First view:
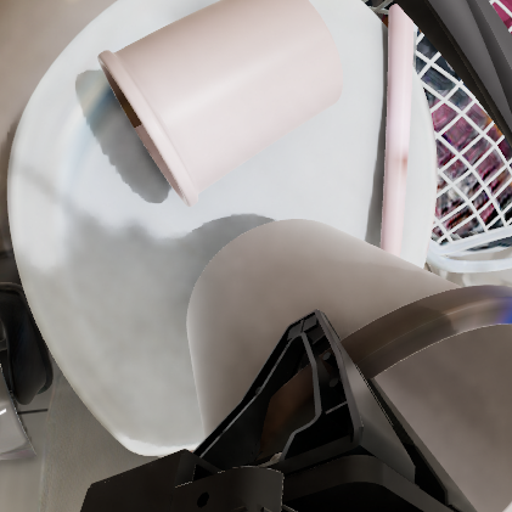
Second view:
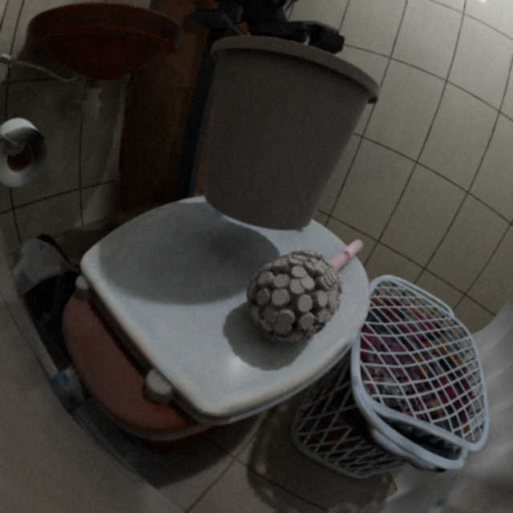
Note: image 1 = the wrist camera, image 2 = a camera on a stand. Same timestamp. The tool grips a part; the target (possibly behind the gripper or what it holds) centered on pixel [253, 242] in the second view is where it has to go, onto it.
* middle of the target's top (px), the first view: (254,253)
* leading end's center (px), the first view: (285,313)
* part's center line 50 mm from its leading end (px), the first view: (313,351)
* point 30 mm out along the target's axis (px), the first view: (267,267)
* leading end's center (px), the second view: (258,202)
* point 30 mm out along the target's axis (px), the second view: (259,224)
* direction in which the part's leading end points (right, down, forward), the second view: [-0.24, 0.81, 0.53]
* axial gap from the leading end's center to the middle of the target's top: 66.6 mm
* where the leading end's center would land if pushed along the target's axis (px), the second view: (245,247)
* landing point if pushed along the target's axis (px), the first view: (255,276)
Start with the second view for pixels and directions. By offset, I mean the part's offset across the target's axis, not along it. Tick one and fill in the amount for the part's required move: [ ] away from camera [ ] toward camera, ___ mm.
Away from camera, 18.1 mm
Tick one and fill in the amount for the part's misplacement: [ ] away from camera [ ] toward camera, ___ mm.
Toward camera, 18.1 mm
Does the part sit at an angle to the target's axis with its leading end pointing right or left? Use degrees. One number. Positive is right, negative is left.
1
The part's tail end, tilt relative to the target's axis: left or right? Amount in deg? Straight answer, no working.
left, 1°
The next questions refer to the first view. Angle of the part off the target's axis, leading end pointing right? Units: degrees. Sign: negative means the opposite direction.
1
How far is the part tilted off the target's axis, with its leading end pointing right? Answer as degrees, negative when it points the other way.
1
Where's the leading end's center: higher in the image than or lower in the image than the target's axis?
lower
